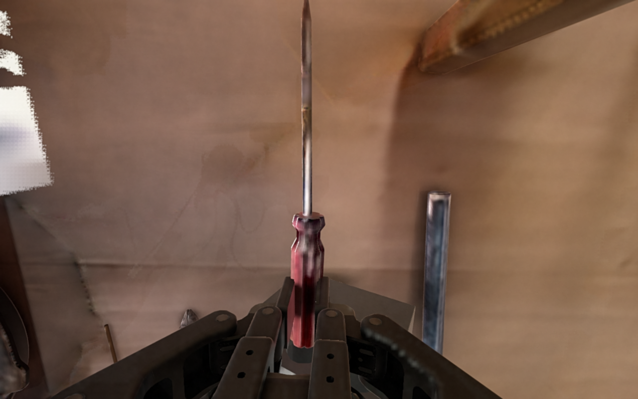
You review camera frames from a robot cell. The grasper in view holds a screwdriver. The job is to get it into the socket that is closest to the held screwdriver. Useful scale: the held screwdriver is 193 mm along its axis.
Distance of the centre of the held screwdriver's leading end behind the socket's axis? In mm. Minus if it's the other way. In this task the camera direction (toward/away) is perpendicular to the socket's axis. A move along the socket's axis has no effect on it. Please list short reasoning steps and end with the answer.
Leading end at (304, 339), socket at (304, 348)
Gap along the axis ≈ 4.8 mm
Pushed straight in, it lands at (304, 346)
Its miss has a component of 2.3 px away from the viewer
Scale that way ≈ 1.25 px/mm
Offset = 2.3 / 1.25 = 1.8 mm
So: 1.8
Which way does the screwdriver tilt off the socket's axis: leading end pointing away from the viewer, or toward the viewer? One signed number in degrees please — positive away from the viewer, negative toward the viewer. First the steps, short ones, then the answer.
If it were straight, the screwdriver would be seen about 47° from end-on
It's seen about 48° from end-on
Its back end leans 48 - 47 = 1° away from the viewer, so its leading end points toward the viewer
So: -1
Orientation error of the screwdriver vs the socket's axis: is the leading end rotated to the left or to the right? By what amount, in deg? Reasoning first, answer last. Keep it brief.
Leading end at (304, 339)
50 mm back along its center line: (306, 269)
If it were straight, that would be at (305, 270)
The difference has a component of 1.2 px to the right
At about 1.67 px/mm, that's 1.2 / 1.67 = 0.7 mm
Its back end leans asin(0.7 / 50) = 1° that way, so its leading end points to the left
So: 1° left
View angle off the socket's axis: 45°
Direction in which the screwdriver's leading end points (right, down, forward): [-0.03, 0.97, 0.23]
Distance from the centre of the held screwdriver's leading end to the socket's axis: 1.9 mm
